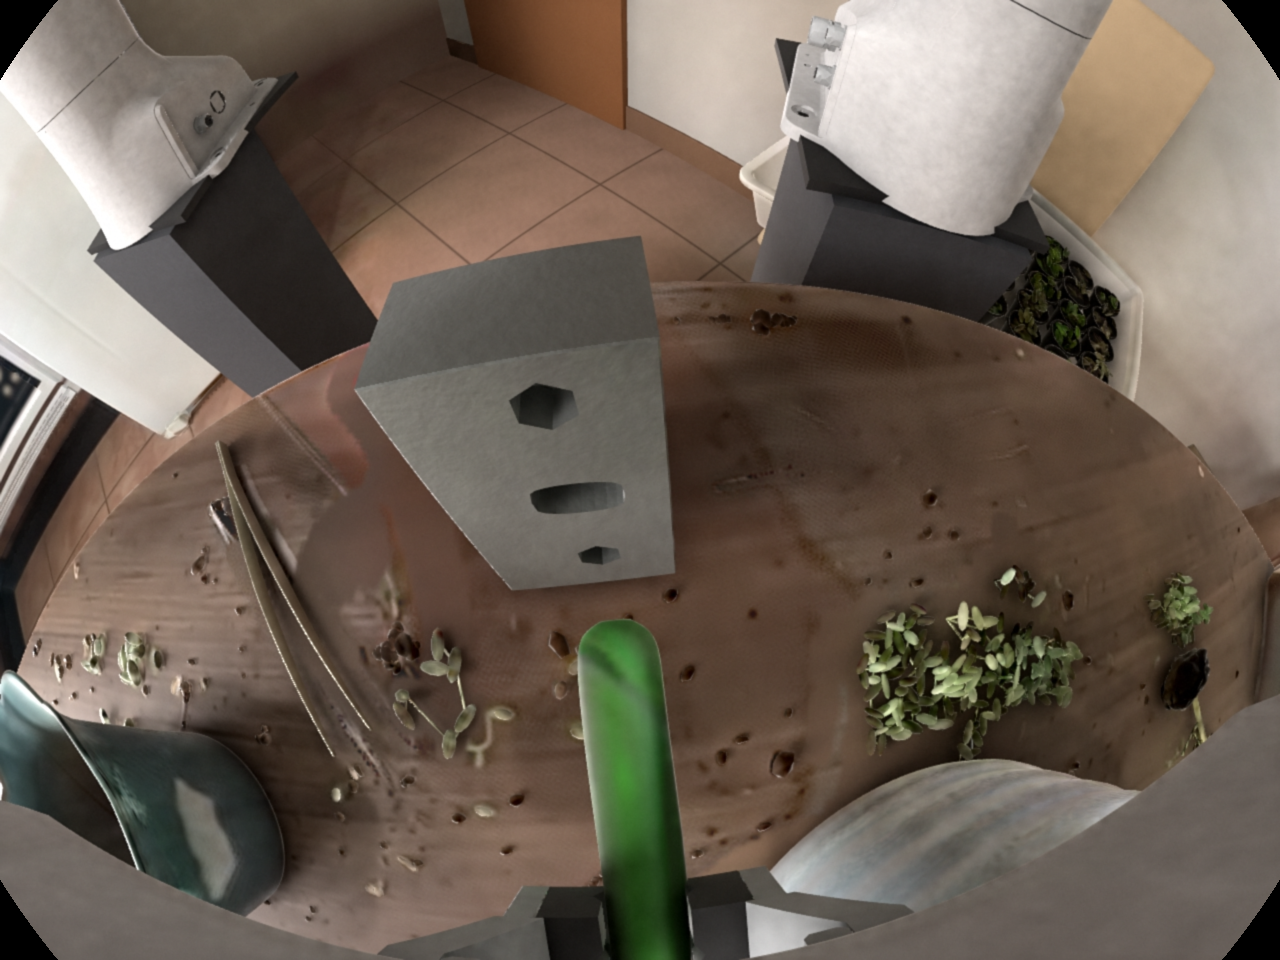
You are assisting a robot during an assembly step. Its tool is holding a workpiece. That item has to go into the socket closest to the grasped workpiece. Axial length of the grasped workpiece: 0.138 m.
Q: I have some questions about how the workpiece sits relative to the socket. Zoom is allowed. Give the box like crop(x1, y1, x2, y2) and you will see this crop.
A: crop(290, 340, 910, 960)
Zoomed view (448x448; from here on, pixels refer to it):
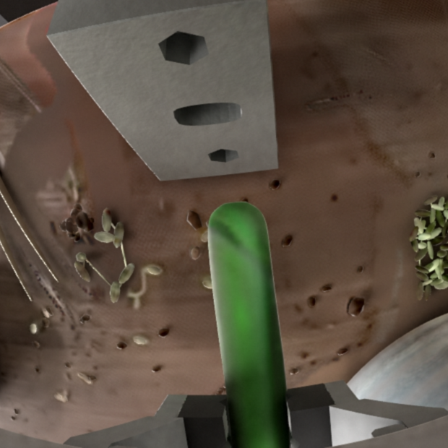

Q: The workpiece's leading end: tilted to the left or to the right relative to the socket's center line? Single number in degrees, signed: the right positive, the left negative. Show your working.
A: Leading end at (234, 204)
50 mm back along its center line: (253, 395)
If it were straight, that would be at (252, 394)
The difference has a component of 1.0 px to the right
At about 4.26 px/mm, that's 1.0 / 4.26 = 0.2 mm
Its rear end leans asin(0.2 / 50) = 0° that way
Answer: 0

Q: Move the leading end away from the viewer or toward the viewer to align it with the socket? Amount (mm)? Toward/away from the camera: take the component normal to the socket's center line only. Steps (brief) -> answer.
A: Leading end at (234, 204), socket at (207, 114)
Gap along the axis ≈ 30.9 mm
Pushed straight in, it lands at (227, 104)
Its miss has a component of 8.8 px toward the viewer
Scale that way ≈ 1.7 px/mm
Offset = 8.8 / 1.7 = 5.2 mm
Answer: away, 5.2 mm

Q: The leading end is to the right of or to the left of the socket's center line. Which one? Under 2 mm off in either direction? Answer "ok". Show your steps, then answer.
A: Leading end at (234, 204), socket at (207, 114)
Gap along the axis ≈ 30.9 mm
Pushed straight in, it lands at (227, 104)
Its miss has a component of 20.2 px to the right
Scale that way ≈ 3.26 px/mm
Offset = 20.2 / 3.26 = 6.2 mm
Answer: right

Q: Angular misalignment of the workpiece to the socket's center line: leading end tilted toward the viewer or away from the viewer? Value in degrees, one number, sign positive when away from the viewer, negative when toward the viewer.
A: 1

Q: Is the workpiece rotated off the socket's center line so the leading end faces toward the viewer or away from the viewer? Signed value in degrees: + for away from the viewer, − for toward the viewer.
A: 1
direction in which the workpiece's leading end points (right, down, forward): [-0.10, -0.84, 0.54]
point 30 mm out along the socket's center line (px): (212, 207)
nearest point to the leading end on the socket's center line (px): (212, 210)
